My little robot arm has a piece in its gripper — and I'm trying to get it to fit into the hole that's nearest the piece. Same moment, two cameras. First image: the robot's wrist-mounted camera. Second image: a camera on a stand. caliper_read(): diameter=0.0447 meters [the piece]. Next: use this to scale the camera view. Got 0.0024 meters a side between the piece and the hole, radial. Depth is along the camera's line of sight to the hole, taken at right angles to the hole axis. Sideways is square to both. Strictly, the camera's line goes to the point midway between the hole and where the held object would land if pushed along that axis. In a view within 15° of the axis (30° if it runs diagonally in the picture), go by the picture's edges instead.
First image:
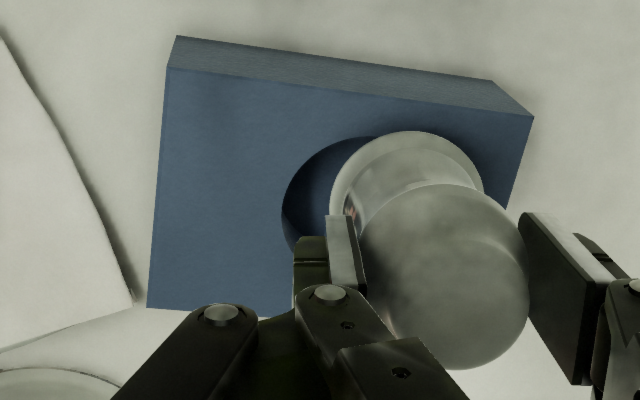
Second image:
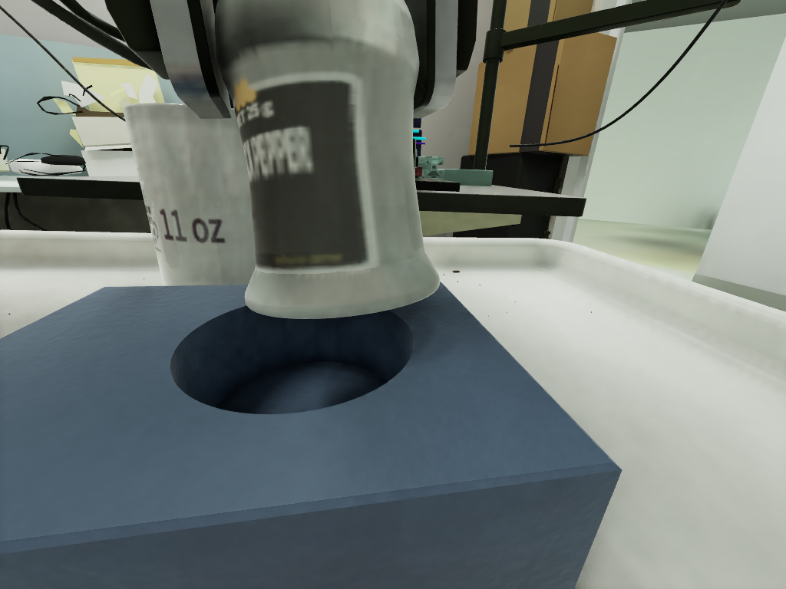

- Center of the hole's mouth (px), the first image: (363, 213)
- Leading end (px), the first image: (406, 206)
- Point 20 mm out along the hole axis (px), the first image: (375, 245)
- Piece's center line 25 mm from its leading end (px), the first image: (421, 235)
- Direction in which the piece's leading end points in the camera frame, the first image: [-0.04, -0.29, 0.96]
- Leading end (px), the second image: (346, 290)
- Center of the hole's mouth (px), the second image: (303, 335)
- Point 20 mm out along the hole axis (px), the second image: (297, 247)
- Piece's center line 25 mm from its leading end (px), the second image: (334, 181)
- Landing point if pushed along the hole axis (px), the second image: (347, 319)
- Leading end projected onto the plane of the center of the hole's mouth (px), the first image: (400, 194)
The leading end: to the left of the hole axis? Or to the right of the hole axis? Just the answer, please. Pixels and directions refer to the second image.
Right
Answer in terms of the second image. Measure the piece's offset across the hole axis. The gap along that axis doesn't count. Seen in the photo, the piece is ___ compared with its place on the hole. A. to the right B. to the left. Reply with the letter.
A
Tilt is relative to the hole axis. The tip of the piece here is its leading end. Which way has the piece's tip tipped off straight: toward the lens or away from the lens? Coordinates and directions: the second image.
Toward the lens, by 8°.
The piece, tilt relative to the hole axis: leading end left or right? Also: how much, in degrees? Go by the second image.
Right, 5°
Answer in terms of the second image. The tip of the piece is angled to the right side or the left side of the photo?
It is angled to the right side.
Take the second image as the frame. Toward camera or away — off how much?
7 mm away from the camera.
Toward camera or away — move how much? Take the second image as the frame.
7 mm toward the camera.
